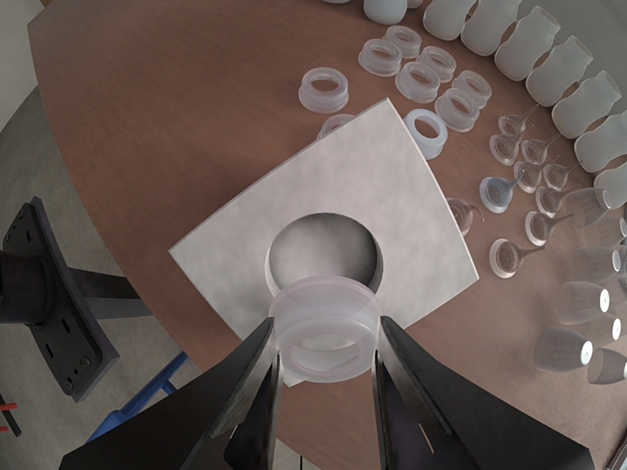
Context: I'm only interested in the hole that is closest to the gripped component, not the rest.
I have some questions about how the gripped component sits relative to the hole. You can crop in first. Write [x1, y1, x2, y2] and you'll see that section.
[180, 120, 480, 420]
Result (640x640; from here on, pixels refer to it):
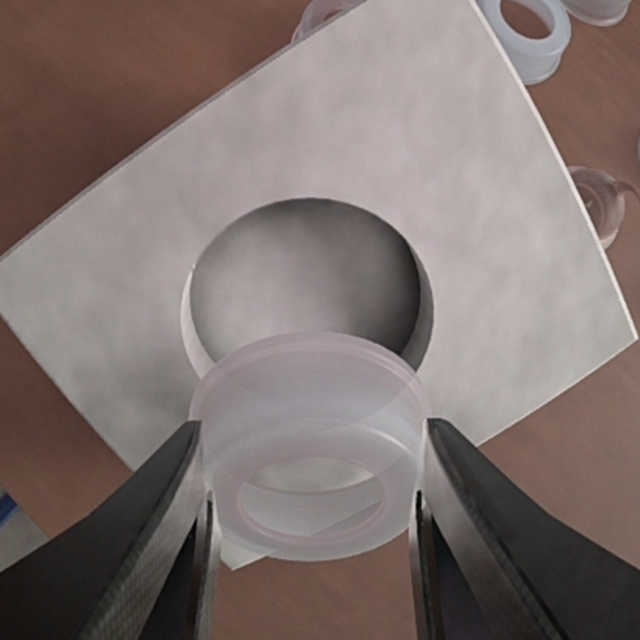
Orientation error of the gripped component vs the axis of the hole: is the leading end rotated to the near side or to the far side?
Near side
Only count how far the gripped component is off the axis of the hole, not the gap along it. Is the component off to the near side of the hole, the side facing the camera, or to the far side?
far
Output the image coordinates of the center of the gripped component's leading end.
(310, 425)
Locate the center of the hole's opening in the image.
(308, 324)
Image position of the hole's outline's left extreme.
(182, 335)
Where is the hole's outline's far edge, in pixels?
(318, 431)
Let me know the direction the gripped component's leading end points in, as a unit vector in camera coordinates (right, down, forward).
[0.01, -0.48, 0.88]
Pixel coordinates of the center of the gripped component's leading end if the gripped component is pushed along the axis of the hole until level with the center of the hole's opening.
(308, 409)
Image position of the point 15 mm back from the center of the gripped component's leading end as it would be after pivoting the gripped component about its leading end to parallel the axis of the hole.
(314, 474)
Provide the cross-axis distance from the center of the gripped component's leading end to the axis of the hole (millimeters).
18 mm
